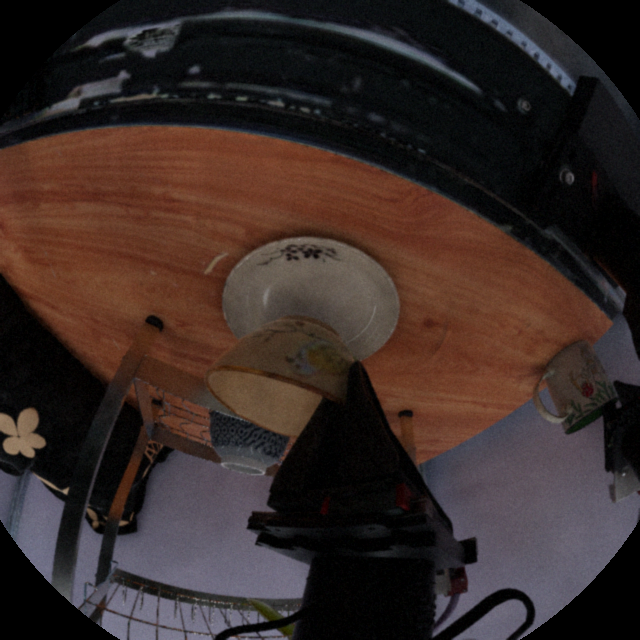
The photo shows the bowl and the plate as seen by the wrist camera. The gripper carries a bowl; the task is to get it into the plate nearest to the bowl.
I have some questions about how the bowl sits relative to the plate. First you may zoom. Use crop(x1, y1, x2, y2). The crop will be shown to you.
crop(150, 230, 440, 520)
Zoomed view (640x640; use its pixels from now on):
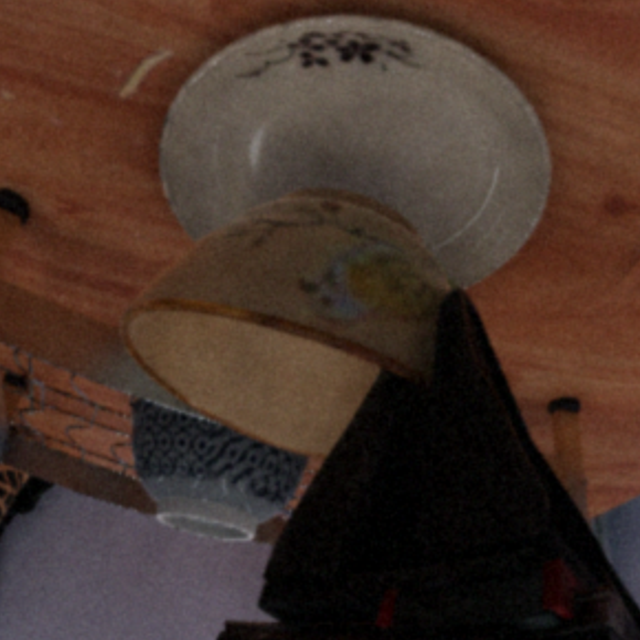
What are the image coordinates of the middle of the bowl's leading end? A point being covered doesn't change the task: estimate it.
(345, 243)
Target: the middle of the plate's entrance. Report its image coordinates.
(355, 196)
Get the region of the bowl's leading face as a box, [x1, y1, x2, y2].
[267, 185, 427, 290]
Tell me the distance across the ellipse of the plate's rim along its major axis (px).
371 px
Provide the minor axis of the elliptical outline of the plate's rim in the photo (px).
272 px
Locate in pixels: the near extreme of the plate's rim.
(374, 29)
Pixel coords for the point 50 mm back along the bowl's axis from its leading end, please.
(304, 369)
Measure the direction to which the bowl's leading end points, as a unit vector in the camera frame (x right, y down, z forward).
[0.23, -0.73, 0.64]
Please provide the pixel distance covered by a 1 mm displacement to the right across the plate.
2.6
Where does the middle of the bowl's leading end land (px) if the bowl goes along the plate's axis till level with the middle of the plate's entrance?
(350, 197)
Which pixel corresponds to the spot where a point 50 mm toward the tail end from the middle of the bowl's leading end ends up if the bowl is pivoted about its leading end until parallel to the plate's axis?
(332, 368)
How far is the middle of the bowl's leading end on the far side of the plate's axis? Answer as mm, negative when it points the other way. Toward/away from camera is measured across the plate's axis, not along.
0
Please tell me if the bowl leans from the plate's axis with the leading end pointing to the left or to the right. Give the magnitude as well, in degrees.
Right, 10°
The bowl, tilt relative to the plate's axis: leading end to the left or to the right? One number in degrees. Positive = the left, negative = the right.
-10
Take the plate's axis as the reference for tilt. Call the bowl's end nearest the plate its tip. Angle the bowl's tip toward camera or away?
away
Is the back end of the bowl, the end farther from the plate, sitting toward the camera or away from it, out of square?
Away from it
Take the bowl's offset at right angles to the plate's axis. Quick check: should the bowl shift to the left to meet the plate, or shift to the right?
It should shift to the right.
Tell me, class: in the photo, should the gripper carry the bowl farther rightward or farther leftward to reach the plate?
It should carry it farther rightward.
